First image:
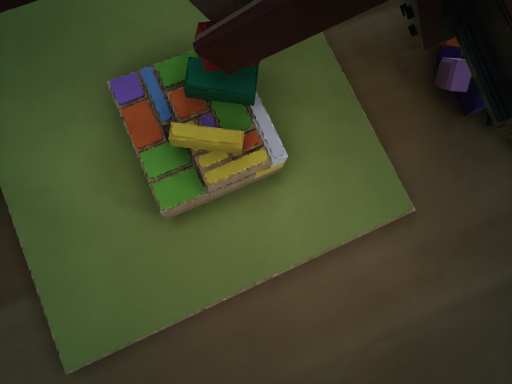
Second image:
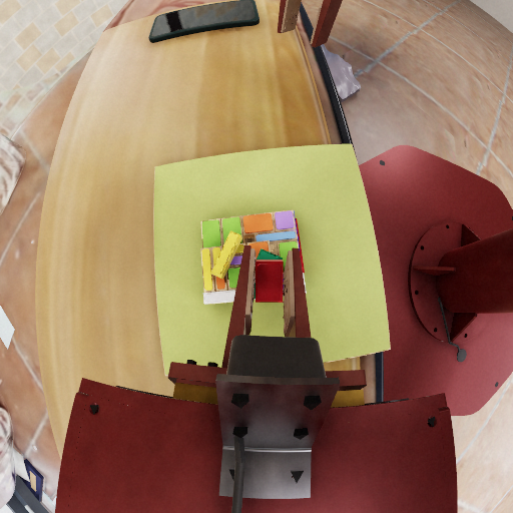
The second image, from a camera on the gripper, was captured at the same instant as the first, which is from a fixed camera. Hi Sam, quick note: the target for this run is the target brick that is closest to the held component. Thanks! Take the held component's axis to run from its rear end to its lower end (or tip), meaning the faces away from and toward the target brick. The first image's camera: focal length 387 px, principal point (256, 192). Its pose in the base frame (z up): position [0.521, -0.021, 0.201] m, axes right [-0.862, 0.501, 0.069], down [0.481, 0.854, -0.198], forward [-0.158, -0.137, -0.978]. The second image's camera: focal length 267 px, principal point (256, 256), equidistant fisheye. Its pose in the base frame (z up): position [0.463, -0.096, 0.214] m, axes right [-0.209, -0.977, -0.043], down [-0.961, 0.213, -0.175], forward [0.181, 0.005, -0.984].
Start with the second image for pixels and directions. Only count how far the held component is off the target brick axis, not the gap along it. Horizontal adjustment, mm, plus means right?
-4.4 mm

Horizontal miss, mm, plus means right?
4.4 mm

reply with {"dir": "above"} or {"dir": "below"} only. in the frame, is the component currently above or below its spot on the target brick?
{"dir": "below"}

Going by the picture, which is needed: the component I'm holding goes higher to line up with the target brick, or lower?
higher

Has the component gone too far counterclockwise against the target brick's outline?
Yes

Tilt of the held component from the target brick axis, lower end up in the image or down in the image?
Up
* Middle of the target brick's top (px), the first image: (221, 75)
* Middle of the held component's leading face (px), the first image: (226, 52)
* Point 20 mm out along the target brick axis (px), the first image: (220, 49)
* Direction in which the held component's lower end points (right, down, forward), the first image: [-0.32, 0.28, 0.91]
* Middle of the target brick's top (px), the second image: (262, 274)
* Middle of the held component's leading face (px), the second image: (269, 279)
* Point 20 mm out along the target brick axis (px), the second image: (261, 271)
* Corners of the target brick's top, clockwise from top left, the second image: (261, 249), (281, 258), (262, 300), (242, 291)
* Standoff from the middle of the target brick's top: 9.8 mm
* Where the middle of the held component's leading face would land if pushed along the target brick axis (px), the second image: (268, 280)
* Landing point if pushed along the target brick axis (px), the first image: (226, 64)

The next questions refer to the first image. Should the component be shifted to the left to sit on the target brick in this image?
Yes

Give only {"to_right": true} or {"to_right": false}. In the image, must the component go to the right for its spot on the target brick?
{"to_right": false}

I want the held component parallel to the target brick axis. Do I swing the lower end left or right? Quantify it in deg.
Right, 15 degrees

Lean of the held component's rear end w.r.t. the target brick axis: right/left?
Right

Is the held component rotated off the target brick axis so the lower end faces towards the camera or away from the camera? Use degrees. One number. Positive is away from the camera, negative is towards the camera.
-5

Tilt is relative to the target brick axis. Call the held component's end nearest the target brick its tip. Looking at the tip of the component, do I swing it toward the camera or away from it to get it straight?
Away
